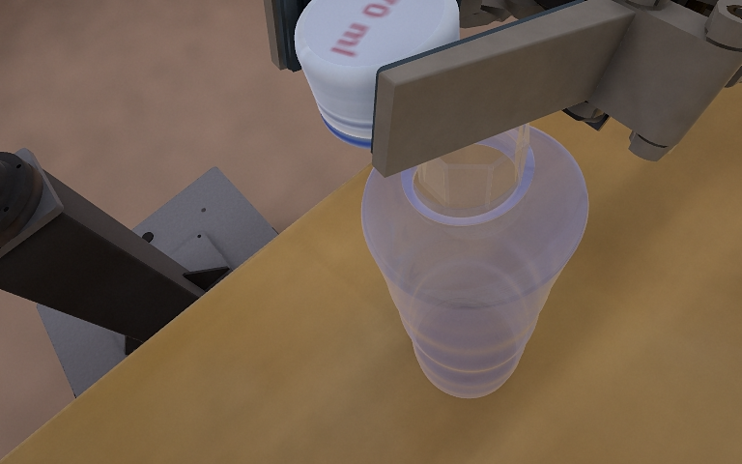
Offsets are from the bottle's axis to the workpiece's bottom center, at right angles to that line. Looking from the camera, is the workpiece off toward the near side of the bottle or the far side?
Far side
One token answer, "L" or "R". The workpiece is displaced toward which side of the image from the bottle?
L
